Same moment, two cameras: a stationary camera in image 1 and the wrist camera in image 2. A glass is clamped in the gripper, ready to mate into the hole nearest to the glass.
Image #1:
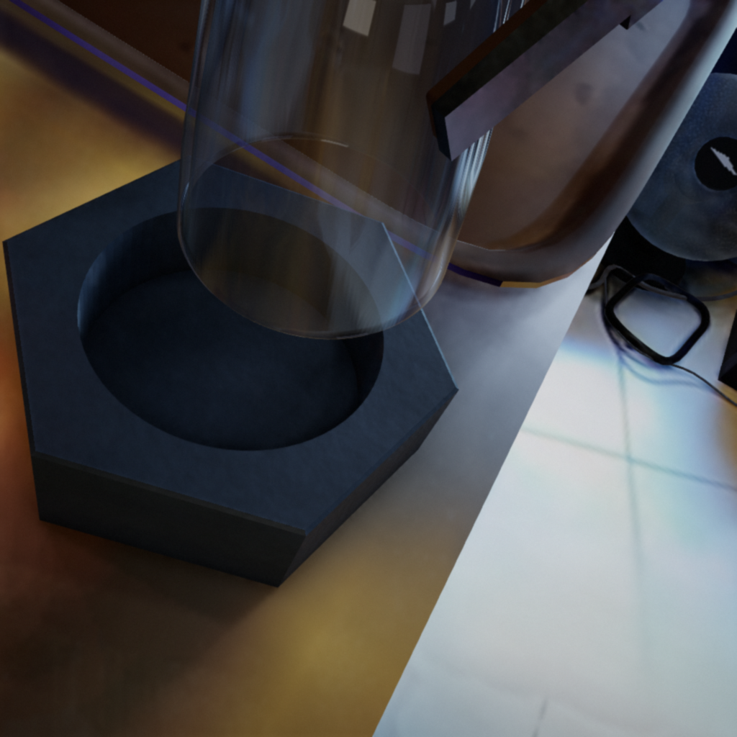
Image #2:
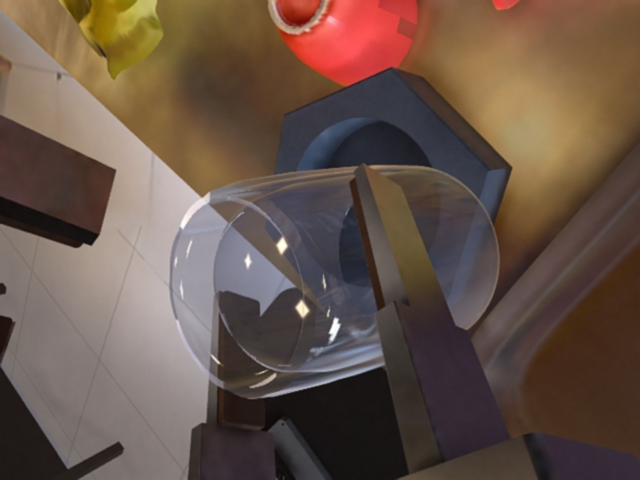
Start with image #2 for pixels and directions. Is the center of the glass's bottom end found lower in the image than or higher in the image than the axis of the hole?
Lower
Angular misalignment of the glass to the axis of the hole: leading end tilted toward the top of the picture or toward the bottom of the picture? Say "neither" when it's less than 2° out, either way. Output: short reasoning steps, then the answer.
Leading end at (409, 255)
50 mm back along its center line: (345, 269)
If it were straight, that would be at (350, 281)
The difference has a component of 13.4 px toward the top of the picture
At about 2.84 px/mm, that's 13.4 / 2.84 = 4.7 mm
Its tail end leans asin(4.7 / 50) = 5° that way, so its leading end points toward the bottom of the picture
Final answer: Down
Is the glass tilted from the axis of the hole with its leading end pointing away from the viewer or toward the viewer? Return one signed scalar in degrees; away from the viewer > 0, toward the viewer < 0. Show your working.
If it were straight, the glass would be seen about 27° from end-on
It's seen about 27° from end-on
Its tail end leans 27 - 27 = 0°
Final answer: 0
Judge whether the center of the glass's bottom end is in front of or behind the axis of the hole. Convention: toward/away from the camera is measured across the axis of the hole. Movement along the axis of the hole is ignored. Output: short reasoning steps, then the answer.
Image #2: leading end at (409, 255), hole at (358, 204)
Image #1: leading end at (316, 230), hole at (239, 316)
Let g be the gap along the axis, d the offset away from image #2's camera, and s the offset downward in image #2
s ≈ 29.0 mm
In image #2 it looks -17.7 mm out along the axis: 0.51 g + 0.85 d - 0.11 s = -17.7
In image #1 it looks 29.3 mm out along the axis: 0.63 g - 0.69 d + 0.37 s = 29.3
Solving: g = 6.5 mm, d = -21.0 mm
Final answer: In front
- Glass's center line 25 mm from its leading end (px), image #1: (329, 165)
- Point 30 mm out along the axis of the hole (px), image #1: (257, 238)
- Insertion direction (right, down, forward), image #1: [-0.28, 0.56, 0.78]
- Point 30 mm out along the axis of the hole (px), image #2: (323, 211)
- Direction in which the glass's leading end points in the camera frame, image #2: [0.60, -0.07, 0.80]
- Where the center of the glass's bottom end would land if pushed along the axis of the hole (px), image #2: (415, 253)
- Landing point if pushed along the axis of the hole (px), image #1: (311, 246)
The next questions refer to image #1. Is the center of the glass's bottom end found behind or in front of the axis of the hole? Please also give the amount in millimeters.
33.0 mm behind
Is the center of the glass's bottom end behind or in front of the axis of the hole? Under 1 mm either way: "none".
Behind
